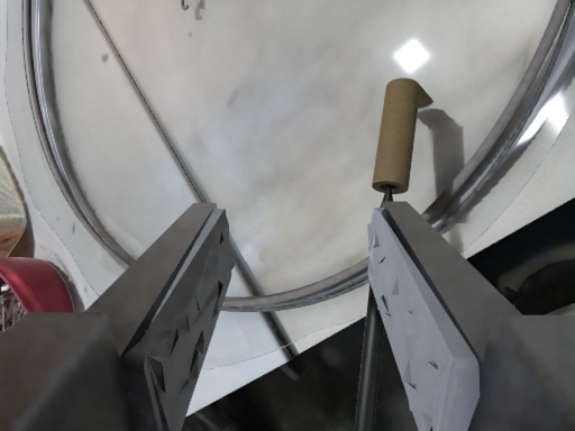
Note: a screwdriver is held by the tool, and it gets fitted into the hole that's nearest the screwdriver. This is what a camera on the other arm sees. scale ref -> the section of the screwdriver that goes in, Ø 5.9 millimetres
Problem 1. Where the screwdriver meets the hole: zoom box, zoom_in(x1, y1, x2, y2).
zoom_in(330, 120, 450, 240)
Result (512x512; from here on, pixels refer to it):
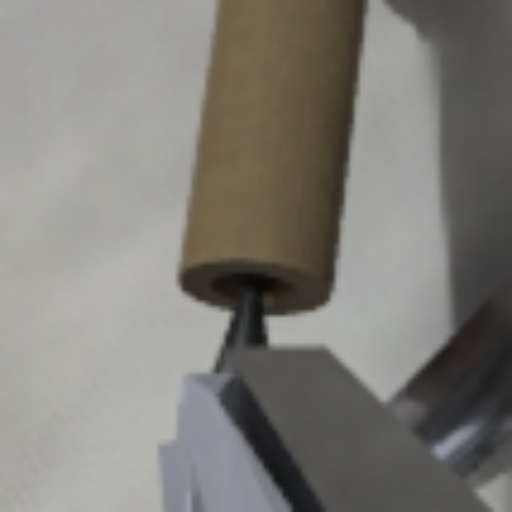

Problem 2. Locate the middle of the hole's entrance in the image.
(253, 288)

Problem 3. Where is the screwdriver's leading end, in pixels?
(251, 292)

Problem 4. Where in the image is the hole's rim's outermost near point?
(255, 273)

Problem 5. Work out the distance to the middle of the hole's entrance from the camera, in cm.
13.0 cm

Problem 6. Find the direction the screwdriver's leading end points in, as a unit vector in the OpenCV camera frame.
[0.13, -0.98, 0.12]

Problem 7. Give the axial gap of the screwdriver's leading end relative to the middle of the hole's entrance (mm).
1

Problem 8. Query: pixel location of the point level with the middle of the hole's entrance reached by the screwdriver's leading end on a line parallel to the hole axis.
(252, 279)

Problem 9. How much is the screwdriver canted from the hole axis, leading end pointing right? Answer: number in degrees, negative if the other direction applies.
-1

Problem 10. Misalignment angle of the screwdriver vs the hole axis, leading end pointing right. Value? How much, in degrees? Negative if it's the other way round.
-1

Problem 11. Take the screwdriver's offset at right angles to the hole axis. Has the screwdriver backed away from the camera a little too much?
No

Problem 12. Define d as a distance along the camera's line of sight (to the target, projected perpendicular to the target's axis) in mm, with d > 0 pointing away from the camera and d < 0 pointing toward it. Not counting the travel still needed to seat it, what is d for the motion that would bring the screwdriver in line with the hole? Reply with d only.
2

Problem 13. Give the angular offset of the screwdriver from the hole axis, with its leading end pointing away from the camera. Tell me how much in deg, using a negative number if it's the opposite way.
-8

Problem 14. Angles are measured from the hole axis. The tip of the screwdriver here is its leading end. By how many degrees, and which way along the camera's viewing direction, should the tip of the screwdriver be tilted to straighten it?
8° away from the camera

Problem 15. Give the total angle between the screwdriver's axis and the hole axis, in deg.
8
